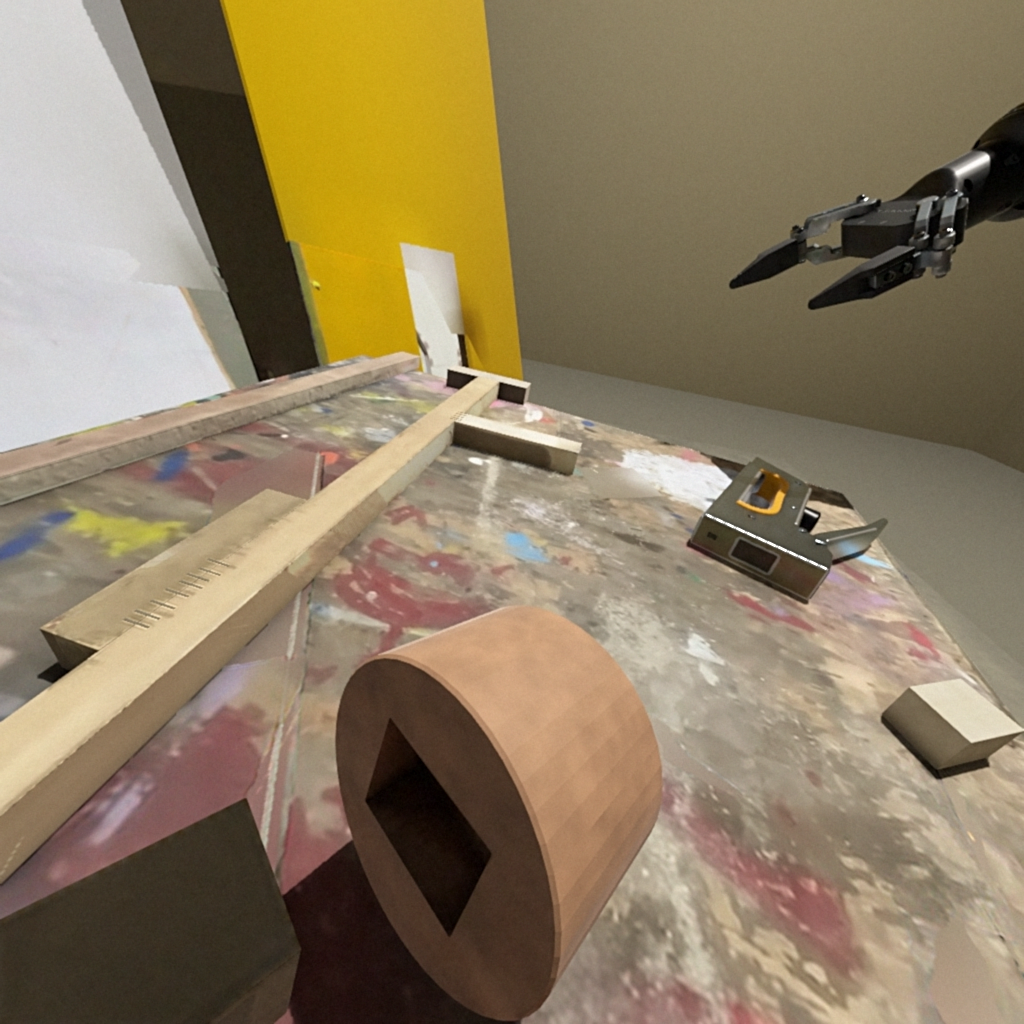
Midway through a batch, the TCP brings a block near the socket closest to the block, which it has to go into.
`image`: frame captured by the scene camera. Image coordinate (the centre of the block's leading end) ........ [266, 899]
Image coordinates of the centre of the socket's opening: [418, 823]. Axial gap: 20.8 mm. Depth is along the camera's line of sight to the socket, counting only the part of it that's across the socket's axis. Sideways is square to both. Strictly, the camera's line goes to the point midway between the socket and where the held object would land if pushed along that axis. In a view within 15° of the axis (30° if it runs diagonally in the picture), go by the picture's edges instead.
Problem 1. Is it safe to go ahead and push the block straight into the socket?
Not yet. Swing the block's tail end 2° down in the image and 3° toward the camera, pivoting on its leading end. Move the block 4.3 mm down in the image and 9.2 mm toward the camera. Then slide it straight in.
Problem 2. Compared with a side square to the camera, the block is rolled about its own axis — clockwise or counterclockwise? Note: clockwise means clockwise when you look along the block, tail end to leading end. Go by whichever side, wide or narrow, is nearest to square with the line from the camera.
counterclockwise
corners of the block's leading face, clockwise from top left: [246, 795], [302, 949], [288, 1012], [240, 862]
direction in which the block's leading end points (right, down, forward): [0.69, -0.09, 0.72]
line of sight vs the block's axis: 80°
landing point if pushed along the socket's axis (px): [387, 813]
